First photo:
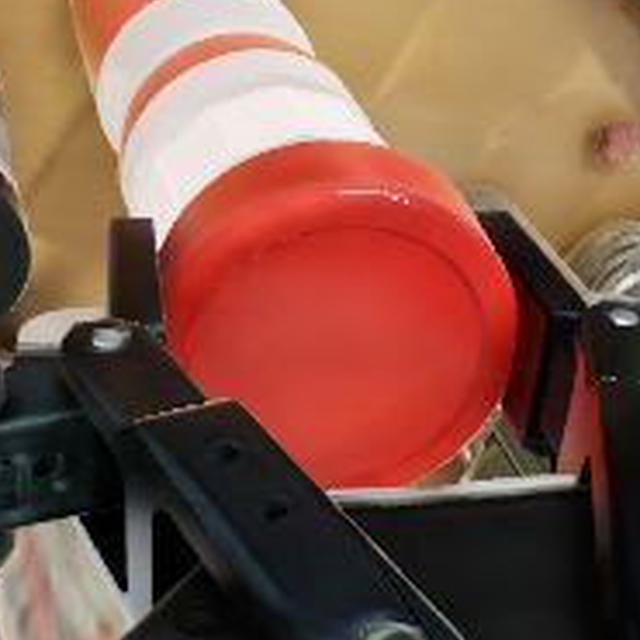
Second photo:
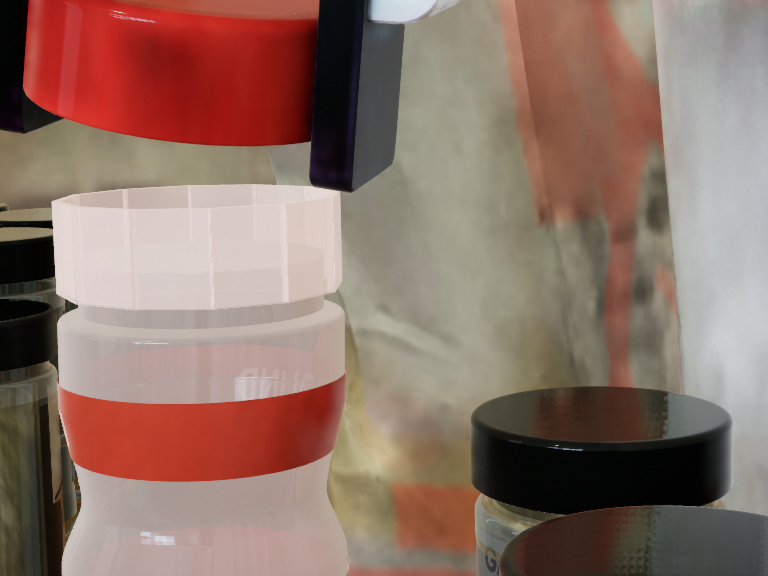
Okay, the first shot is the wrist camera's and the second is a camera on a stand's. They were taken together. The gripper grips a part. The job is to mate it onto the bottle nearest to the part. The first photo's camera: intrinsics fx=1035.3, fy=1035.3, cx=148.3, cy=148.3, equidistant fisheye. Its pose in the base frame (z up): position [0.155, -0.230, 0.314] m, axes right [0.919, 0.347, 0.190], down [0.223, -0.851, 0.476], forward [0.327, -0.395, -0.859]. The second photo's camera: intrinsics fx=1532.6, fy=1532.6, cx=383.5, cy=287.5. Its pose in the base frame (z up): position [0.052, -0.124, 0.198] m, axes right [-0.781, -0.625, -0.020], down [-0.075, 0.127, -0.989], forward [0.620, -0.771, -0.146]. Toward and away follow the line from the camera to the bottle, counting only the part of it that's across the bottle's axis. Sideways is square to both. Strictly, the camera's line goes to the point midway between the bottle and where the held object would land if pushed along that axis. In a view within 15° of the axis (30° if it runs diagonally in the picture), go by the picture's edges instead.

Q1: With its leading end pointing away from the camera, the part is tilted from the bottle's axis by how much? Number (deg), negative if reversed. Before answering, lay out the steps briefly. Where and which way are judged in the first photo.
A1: If it were straight, the part would be seen about 43° from end-on
It's seen about 30° from end-on
Its rear end leans 43 - 30 = 13° toward the camera, so its leading end points away from the camera
Final answer: 13
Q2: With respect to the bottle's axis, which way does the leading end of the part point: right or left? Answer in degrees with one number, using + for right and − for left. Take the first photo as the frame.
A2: 6
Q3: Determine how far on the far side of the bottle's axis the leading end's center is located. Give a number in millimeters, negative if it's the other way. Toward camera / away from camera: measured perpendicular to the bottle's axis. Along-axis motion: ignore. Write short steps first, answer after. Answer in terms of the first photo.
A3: The first photo: leading end at (321, 300), bottle at (292, 252)
The second photo: leading end at (191, 100), bottle at (198, 196)
Let g be the gap along the axis, d the offset away from the first photo's camera, and s the offset to the right in the first photo
s ≈ 0.6 mm
In the first photo it looks 8.8 mm out along the axis: 0.64 g + 0.77 d = 8.8
In the second photo it looks 15.9 mm out along the axis: 1.0 g + 0.08 d = 15.9
Solving: g = 16.1 mm, d = -1.9 mm
Final answer: -1.9
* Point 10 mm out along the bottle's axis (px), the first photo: (310, 287)
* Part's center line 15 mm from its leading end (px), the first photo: (335, 349)
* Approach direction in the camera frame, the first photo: [-0.19, -0.48, 0.86]
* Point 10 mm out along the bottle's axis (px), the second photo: (196, 136)
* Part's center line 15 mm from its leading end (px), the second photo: (199, 10)
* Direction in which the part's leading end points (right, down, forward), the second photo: [-0.13, 0.93, 0.35]
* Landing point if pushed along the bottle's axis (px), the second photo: (195, 197)
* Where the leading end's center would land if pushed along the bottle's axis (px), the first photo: (291, 243)
